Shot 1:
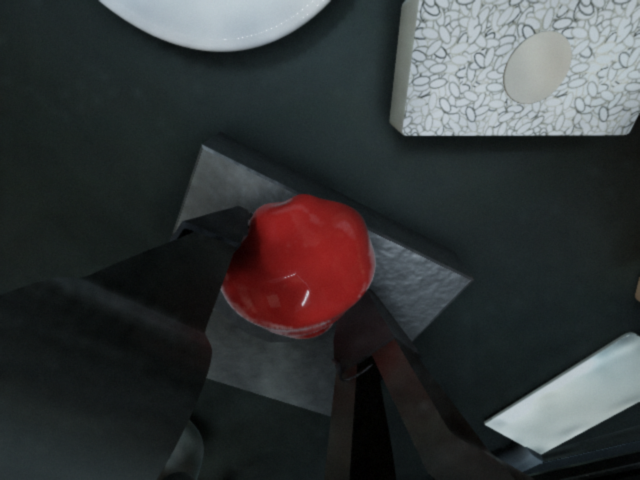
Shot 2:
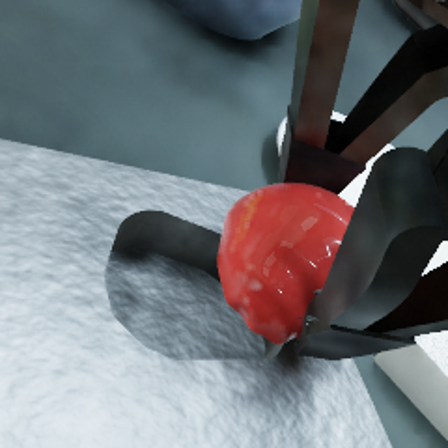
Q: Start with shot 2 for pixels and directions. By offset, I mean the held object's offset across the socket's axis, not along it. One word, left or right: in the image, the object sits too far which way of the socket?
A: right

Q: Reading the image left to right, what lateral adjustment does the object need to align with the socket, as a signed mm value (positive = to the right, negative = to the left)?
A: -18 mm

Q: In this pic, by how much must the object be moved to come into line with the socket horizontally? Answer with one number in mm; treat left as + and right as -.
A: +18 mm

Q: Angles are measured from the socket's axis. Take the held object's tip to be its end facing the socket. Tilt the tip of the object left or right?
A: Right

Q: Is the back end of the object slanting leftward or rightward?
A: It slants rightward.

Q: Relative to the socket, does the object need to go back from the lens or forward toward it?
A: Forward toward the lens, 17 mm.

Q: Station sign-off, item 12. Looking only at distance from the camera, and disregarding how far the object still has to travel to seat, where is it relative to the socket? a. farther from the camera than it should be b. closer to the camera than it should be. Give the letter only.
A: a

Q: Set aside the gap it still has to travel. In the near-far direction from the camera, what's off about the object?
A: It's too far from the camera.
